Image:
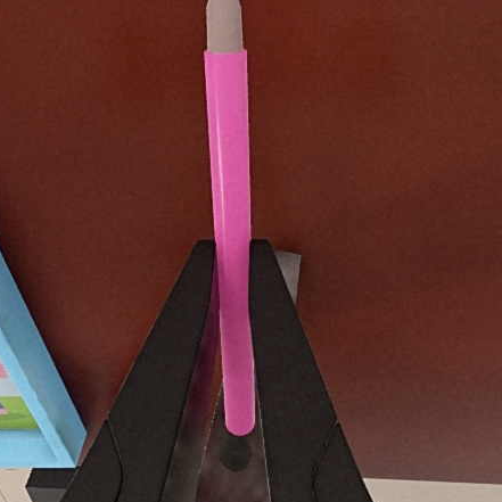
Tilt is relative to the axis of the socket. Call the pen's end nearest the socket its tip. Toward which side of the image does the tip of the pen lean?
Right

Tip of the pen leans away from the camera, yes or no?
No

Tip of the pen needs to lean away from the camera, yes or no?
Yes

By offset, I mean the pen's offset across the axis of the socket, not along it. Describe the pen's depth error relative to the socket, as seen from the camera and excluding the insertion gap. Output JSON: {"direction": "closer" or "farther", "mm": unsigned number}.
{"direction": "farther", "mm": 2.6}

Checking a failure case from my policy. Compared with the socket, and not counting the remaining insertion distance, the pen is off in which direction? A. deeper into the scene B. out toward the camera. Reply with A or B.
A
